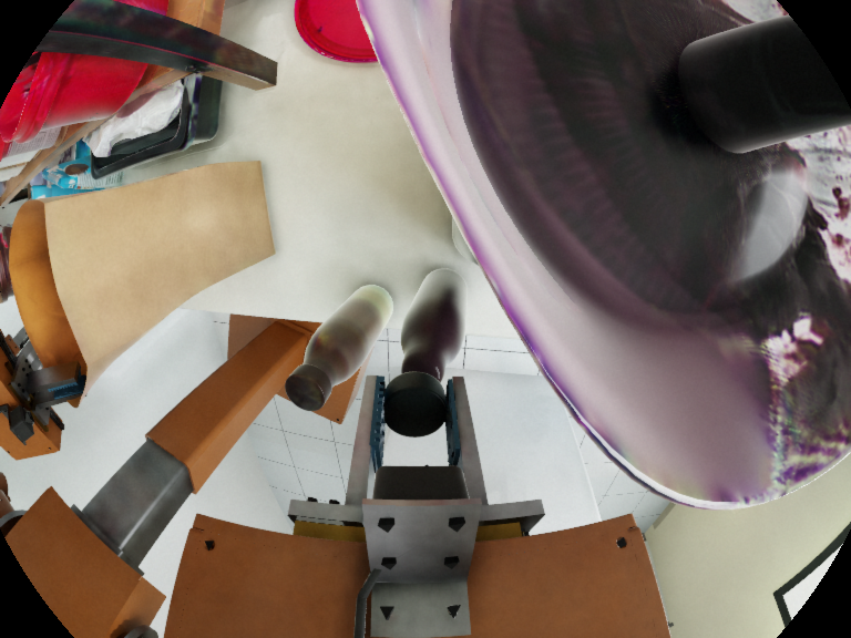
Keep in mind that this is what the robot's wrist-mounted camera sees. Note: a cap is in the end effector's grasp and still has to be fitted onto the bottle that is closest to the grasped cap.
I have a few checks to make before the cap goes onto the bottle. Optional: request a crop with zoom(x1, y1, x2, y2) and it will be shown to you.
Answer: zoom(360, 310, 480, 430)
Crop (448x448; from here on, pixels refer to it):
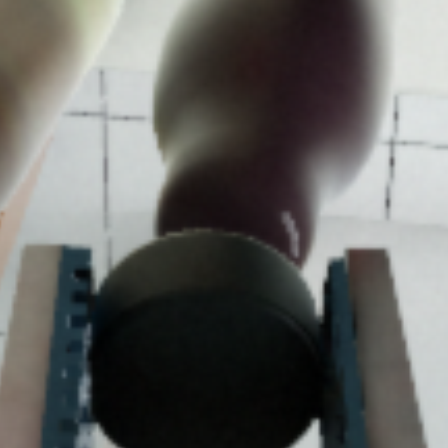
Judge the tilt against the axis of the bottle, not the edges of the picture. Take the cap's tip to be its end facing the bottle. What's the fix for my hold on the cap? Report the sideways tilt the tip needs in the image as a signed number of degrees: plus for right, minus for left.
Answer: 9°
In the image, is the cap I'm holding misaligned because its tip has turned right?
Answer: No
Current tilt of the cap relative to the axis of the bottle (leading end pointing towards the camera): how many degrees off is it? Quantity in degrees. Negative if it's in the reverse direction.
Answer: -3
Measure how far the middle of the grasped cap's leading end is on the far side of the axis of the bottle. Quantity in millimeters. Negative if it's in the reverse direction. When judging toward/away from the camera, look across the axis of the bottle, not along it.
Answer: -6.5
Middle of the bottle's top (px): x=227, y=253
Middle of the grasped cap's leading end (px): x=204, y=324
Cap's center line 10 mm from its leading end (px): x=204, y=368
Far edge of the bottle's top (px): x=213, y=304
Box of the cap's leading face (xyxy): [90, 228, 317, 410]
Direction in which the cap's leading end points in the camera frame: [-0.04, -0.38, 0.92]
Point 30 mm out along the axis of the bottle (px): x=196, y=369
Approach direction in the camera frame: [0.13, -0.39, 0.91]
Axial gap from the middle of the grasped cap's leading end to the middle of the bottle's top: 27.9 mm
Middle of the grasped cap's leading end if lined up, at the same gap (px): x=198, y=360
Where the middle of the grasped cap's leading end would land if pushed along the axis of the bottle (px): x=233, y=219
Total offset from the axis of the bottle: 6.5 mm
